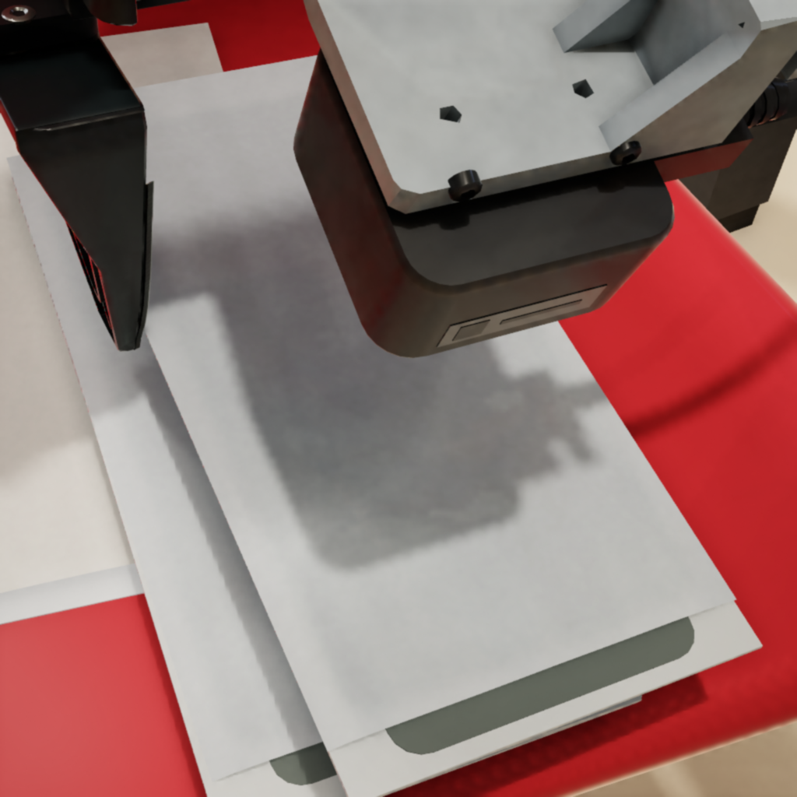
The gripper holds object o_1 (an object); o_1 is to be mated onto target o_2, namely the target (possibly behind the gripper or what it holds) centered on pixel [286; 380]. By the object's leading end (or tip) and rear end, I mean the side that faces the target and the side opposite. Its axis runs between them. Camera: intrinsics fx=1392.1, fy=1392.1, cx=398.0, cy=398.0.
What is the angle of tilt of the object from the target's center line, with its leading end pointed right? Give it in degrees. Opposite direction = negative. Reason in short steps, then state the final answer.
Leading end at [366, 348]
10 mm back along its center line: [372, 317]
If it were straight, that would be at [368, 318]
The difference has a component of 3.9 px right
At about 4.97 px/mm, that's 3.9 / 4.97 = 0.8 mm
Its rear end leans asin(0.8 / 10) = 5° that way, so its leading end points left
Final answer: -5
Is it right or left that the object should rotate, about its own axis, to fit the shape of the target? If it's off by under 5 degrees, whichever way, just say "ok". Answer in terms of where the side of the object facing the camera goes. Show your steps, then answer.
Across its leading end, its midline runs from [174, 399] to [540, 302]
Matched to the target, that would run from [171, 392] to [544, 309]
So it's rolled about 3° right
Final answer: ok
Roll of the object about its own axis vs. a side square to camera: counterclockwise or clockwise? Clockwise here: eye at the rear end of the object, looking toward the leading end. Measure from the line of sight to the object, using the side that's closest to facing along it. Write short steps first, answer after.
Across its leading end, its midline runs from [174, 399] to [540, 302]
Square to the camera, that would run from [168, 310] to [563, 386]
So it's rolled about 32° counterclockwise
Final answer: counterclockwise
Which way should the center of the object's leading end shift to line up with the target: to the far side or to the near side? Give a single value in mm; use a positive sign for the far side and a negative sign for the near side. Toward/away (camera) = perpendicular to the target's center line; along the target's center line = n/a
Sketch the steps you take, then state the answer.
Leading end at [366, 348], target at [286, 380]
Gap along the axis ≈ 17.4 mm
Pushed straight on, it lands at [363, 397]
Its miss has a component of 14.4 px to the near side
Scale that way ≈ 3.71 px/mm
Offset = 14.4 / 3.71 = 3.9 mm
Final answer: +3.9
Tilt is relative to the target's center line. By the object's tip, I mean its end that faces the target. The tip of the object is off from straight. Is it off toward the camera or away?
toward
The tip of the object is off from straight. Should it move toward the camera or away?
away
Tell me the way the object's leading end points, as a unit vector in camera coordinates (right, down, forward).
[-0.14, 0.60, 0.79]
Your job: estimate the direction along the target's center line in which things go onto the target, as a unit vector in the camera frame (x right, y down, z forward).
[-0.06, 0.58, 0.81]
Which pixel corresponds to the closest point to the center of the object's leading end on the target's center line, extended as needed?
[286, 331]
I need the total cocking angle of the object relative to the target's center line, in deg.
5 degrees
